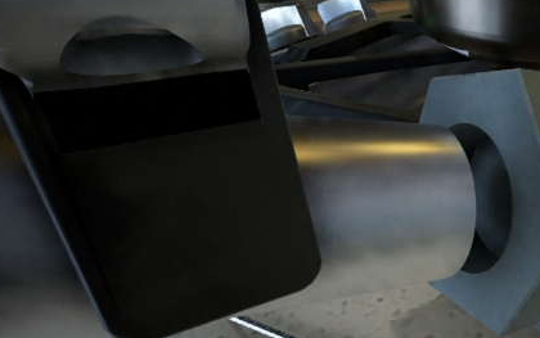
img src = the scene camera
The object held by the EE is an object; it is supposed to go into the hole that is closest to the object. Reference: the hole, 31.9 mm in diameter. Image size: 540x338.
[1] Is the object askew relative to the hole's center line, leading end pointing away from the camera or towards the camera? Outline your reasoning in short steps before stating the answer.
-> If it were straight, the object would be seen about 60° from end-on
It's seen about 62° from end-on
Its tail end leans 62 - 60 = 2° away from the camera, so its leading end points towards the camera
Answer: towards
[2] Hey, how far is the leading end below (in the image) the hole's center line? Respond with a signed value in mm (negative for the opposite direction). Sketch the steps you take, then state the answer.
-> Leading end at x=434, y=202, hole at x=462, y=199
Gap along the axis ≈ 6.7 mm
Pushed straight in, it lands at x=461, y=199
Its miss has a component of 0.3 px up in the image
Scale that way ≈ 4.69 px/mm
Offset = 0.3 / 4.69 = 0.1 mm
Answer: -0.1
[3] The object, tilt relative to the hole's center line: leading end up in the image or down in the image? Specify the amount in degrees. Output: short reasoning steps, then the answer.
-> Leading end at x=434, y=202
50 mm back along its center line: x=98, y=222
If it were straight, that would be at x=97, y=238
The difference has a component of 15.7 px up in the image
At about 7.66 px/mm, that's 15.7 / 7.66 = 2.0 mm
Its tail end leans asin(2.0 / 50) = 2° that way, so its leading end points down in the image
Answer: down, 2°
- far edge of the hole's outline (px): x=427, y=203
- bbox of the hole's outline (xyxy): [426, 122, 512, 273]
